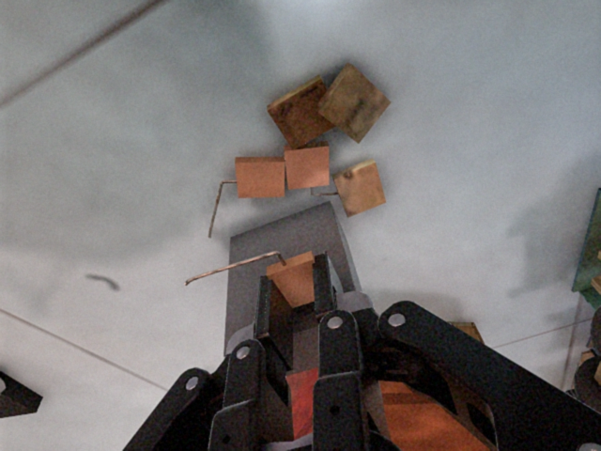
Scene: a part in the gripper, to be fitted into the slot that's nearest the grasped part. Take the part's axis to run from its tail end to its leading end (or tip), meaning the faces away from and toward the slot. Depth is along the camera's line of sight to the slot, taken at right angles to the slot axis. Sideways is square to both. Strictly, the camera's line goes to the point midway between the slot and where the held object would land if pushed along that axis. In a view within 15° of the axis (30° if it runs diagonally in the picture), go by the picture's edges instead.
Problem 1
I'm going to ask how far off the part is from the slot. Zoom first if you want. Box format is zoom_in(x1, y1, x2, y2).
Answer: zoom_in(250, 230, 350, 330)
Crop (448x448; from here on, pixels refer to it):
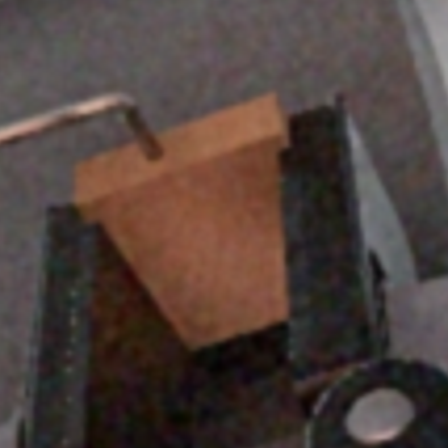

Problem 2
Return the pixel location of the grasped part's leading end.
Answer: (271, 302)

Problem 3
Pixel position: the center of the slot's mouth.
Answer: (286, 333)

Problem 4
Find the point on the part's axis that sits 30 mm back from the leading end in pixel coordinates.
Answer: (151, 110)

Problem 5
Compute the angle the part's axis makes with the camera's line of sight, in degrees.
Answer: 43 deg

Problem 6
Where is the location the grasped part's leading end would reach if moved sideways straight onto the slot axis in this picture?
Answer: (275, 316)

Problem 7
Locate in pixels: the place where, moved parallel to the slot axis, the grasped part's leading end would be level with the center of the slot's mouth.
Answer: (282, 319)

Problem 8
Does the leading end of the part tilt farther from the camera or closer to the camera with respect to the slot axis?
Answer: Closer

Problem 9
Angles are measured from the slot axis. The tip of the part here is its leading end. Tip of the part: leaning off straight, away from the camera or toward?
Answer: Toward
